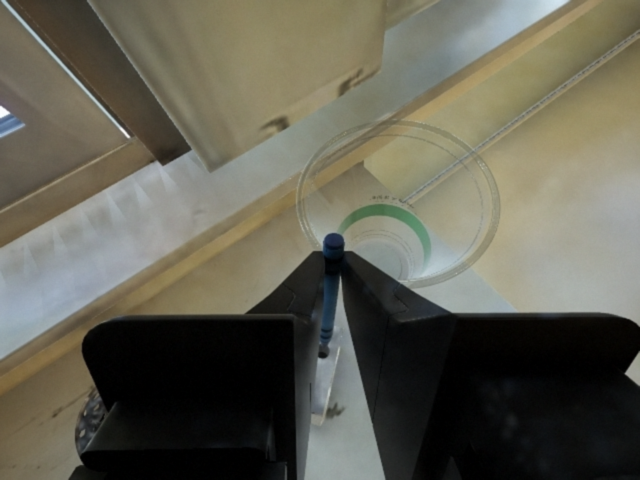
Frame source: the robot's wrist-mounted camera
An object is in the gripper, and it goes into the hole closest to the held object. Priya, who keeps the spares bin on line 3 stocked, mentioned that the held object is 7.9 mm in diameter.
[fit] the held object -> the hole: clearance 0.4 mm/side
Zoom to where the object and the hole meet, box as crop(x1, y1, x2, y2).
crop(270, 300, 370, 400)
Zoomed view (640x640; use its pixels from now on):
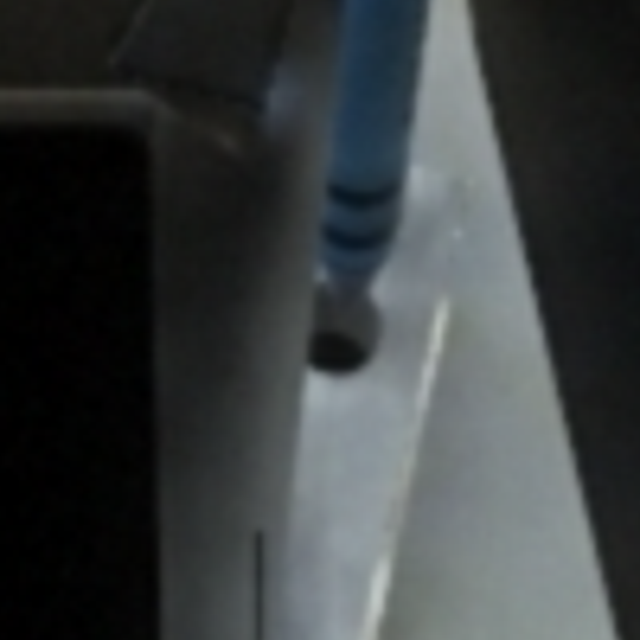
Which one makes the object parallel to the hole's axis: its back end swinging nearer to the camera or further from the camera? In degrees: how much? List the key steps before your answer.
Leading end at (348, 290)
30 mm back along its center line: (364, 117)
If it were straight, that would be at (369, 142)
The difference has a component of 24.2 px further from the camera
At about 12.03 px/mm, that's 24.2 / 12.03 = 2.0 mm
Its back end leans asin(2.0 / 30) = 4° that way, so its leading end points nearer to the camera
Final answer: Nearer, 4°
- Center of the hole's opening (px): (335, 326)
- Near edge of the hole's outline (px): (328, 374)
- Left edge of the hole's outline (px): (288, 318)
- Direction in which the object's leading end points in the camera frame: [-0.03, 0.71, 0.70]
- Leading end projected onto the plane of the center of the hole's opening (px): (344, 319)
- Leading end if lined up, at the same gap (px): (339, 297)
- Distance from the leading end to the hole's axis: 1.0 mm
